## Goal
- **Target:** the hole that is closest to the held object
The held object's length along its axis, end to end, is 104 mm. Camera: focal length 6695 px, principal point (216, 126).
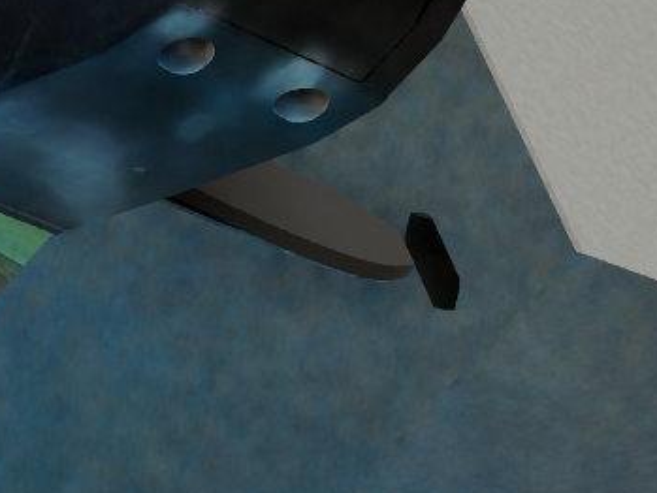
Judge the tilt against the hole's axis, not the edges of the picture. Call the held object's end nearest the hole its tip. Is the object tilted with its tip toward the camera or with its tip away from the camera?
It's tilted 3° with its tip away from the camera.
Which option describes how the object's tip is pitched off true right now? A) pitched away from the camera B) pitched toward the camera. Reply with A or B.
A
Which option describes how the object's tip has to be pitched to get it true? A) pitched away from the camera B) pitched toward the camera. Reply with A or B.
B
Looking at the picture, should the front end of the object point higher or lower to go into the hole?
higher
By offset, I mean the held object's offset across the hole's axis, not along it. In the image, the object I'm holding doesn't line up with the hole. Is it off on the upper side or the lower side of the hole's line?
lower
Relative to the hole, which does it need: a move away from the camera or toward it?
away
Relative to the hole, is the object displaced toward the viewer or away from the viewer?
Toward the viewer
